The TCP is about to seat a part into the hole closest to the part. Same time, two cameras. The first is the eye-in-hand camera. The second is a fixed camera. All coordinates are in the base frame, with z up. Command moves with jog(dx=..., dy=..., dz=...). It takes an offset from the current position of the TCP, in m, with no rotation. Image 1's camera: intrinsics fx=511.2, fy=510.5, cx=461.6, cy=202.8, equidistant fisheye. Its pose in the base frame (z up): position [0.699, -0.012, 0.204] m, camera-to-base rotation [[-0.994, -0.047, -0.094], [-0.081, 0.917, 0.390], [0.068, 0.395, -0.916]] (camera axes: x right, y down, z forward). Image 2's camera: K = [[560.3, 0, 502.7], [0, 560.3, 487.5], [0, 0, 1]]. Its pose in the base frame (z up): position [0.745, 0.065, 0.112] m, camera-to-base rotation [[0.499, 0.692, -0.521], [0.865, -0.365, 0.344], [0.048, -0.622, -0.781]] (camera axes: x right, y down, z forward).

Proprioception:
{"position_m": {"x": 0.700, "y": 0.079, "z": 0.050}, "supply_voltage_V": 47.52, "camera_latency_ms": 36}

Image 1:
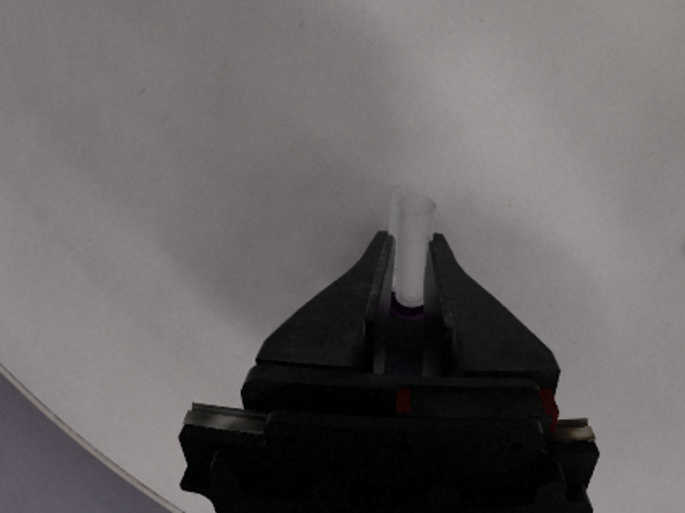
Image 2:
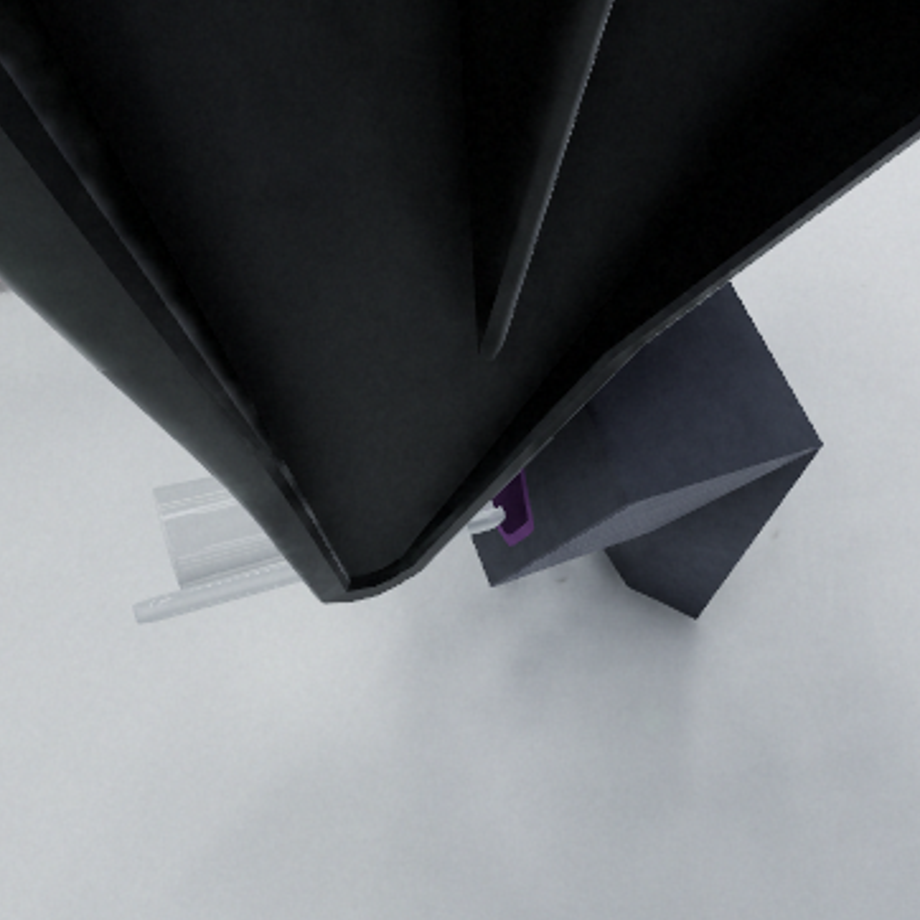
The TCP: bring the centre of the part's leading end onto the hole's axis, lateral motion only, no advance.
jog(dx=0.000, dy=0.000, dz=0.001)
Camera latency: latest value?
36 ms
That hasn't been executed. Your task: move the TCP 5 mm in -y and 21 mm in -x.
jog(dx=-0.021, dy=-0.005, dz=0.000)
